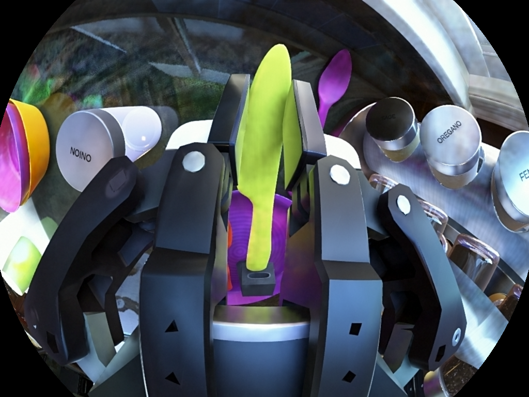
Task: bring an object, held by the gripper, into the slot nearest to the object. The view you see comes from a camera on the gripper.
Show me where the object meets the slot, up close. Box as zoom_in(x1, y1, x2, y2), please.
zoom_in(200, 210, 300, 310)
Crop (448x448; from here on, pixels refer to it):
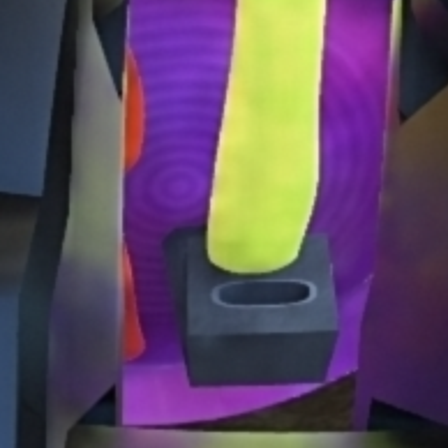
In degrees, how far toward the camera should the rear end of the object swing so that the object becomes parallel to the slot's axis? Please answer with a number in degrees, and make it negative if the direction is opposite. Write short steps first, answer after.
If it were straight, the object would be seen about 30° from end-on
It's seen about 25° from end-on
Its rear end leans 30 - 25 = 5° toward the camera, so its leading end points away from the camera
So: -5
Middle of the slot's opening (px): (264, 293)
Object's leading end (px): (252, 268)
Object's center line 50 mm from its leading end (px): (265, 146)
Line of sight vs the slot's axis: 28 degrees
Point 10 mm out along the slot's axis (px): (266, 272)
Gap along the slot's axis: 10.2 mm
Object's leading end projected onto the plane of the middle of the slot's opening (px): (251, 290)
